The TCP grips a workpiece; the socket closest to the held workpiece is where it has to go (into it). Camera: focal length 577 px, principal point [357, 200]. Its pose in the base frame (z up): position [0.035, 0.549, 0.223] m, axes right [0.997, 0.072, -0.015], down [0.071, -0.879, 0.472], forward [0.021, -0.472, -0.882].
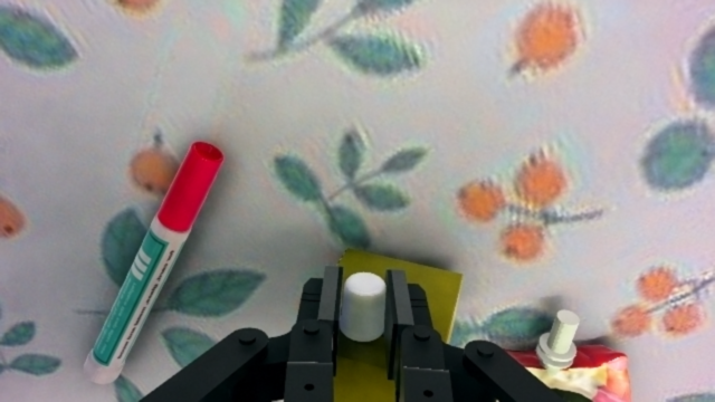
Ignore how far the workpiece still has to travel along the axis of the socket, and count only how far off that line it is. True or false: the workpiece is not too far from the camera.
True

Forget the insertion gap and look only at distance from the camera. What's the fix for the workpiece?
Move it away from the camera.

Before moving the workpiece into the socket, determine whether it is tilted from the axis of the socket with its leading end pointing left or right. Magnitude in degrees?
right, 1 degree

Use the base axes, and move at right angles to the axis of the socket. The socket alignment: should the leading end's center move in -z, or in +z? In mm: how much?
-z, 4 mm

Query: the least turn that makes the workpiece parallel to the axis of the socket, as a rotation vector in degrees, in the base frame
[-2, 0, -1]

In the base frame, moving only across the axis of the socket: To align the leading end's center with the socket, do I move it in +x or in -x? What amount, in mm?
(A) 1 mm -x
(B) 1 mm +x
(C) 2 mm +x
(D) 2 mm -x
C

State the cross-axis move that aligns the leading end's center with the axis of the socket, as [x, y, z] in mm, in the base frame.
[2.4, 0.0, -3.9]

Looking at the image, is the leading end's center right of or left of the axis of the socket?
left

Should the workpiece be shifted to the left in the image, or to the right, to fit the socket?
It should be shifted to the right.

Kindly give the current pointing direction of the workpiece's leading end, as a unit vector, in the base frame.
[0.02, -1.00, -0.03]

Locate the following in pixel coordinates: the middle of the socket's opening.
[368, 326]

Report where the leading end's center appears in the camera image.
[362, 326]

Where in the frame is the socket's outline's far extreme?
[369, 308]

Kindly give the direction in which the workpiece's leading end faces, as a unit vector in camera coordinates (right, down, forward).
[-0.05, 0.87, 0.50]

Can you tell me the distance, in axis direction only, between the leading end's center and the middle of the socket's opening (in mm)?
3 mm

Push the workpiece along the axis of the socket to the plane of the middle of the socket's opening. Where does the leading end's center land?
[361, 332]
